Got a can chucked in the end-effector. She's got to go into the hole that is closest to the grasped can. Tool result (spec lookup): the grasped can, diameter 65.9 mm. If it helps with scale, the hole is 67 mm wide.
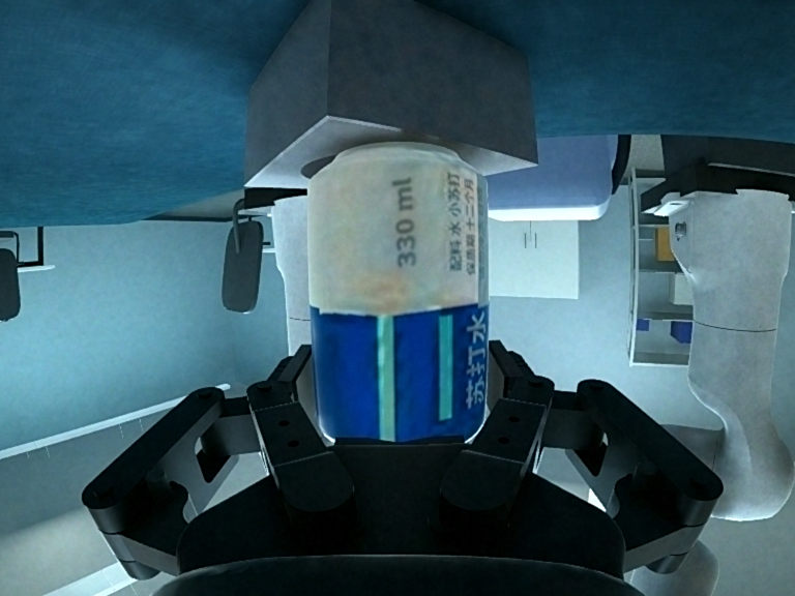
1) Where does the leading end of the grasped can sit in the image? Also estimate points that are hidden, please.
(396,160)
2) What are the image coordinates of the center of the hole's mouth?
(378,171)
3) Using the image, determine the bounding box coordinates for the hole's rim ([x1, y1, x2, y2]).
[300, 150, 456, 185]
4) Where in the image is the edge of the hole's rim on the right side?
(455,171)
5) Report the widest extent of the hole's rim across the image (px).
156
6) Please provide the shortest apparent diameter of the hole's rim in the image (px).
35
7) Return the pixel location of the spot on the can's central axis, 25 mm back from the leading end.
(398,225)
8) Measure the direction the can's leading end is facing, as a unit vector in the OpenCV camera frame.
[-0.02, -0.99, -0.10]
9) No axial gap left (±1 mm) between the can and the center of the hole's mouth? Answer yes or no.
Yes
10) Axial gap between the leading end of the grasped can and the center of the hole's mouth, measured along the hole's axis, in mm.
0.8 mm
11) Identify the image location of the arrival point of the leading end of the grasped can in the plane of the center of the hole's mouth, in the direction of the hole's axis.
(396,157)
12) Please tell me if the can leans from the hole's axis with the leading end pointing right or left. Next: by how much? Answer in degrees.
0°
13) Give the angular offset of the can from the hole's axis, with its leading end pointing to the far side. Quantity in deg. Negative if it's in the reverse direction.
0
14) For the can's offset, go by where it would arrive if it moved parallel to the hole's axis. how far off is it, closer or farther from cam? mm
closer, 22.9 mm
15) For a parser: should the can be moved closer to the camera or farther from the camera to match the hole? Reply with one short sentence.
It should be moved farther from the camera.
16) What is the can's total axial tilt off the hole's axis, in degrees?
1
